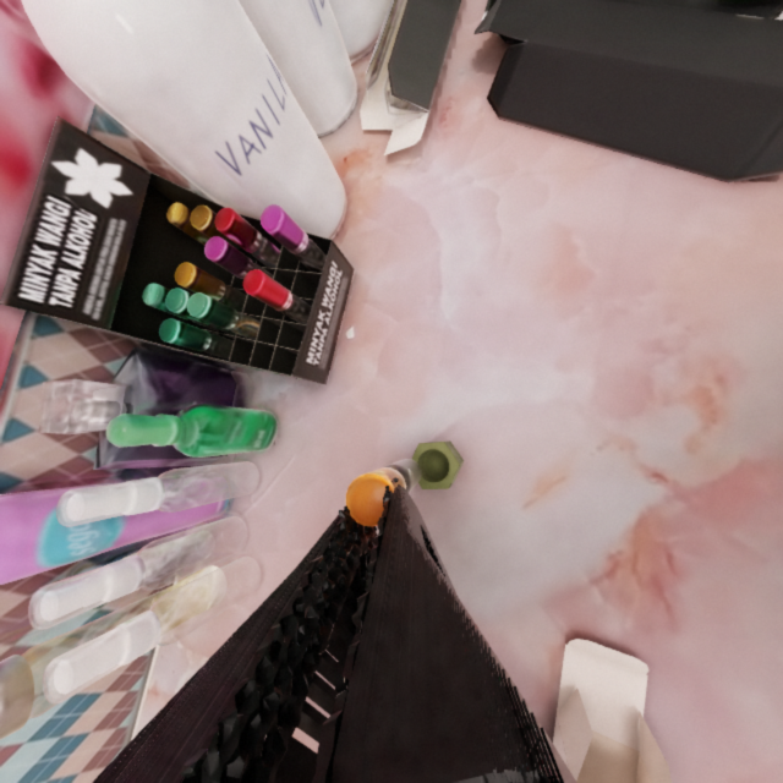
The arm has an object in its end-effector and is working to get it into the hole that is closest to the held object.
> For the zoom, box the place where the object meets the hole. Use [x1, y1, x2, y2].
[320, 400, 450, 530]
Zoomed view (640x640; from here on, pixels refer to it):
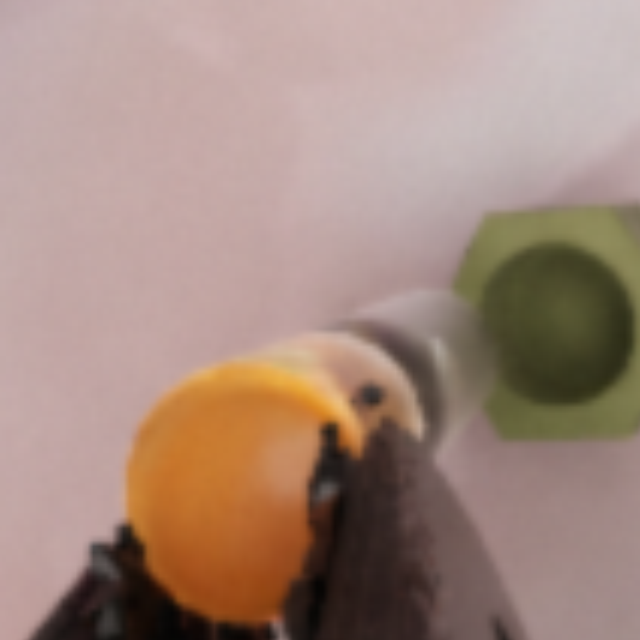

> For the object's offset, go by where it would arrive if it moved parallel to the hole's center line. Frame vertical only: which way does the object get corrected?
Toward the top

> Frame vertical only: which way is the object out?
Toward the bottom

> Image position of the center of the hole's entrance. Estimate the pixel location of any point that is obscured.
(555, 324)

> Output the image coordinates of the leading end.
(432, 356)

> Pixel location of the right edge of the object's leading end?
(499, 358)

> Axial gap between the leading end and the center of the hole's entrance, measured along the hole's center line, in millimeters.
Can't tell exactly from nearly end-on: probably 9 to 30 mm. A look from the side would settle it.

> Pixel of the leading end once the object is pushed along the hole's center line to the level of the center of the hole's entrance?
(458, 345)
